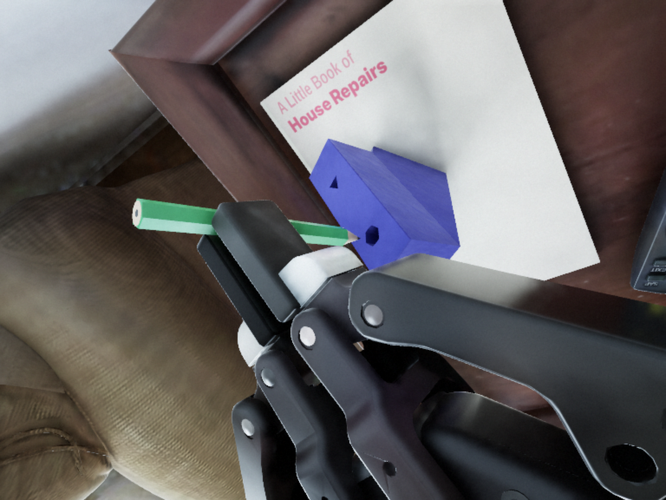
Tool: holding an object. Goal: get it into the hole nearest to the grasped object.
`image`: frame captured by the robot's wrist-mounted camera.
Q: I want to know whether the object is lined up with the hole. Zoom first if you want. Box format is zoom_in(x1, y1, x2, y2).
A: zoom_in(310, 180, 410, 280)
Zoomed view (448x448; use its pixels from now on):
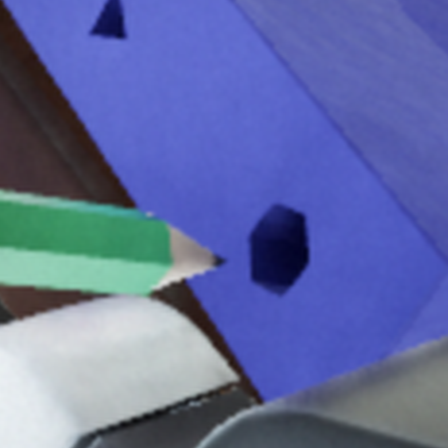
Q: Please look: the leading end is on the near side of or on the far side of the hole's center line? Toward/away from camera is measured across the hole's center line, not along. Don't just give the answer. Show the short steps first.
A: Leading end at [224, 262], hole at [278, 249]
Gap along the axis ≈ 1.4 mm
Pushed straight in, it lands at [235, 263]
Its miss has a component of 40.3 px to the far side
Scale that way ≈ 7.07 px/mm
Offset = 40.3 / 7.07 = 5.7 mm
Final answer: Far side
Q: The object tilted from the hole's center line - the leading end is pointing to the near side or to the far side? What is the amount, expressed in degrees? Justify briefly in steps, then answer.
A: If it were straight, the object would be seen about 50° from end-on
It's seen about 40° from end-on
Its tail end leans 50 - 40 = 10° to the near side, so its leading end points to the far side
Final answer: Far side, 10°
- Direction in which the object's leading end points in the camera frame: [0.70, 0.05, 0.71]
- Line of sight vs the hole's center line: 49°
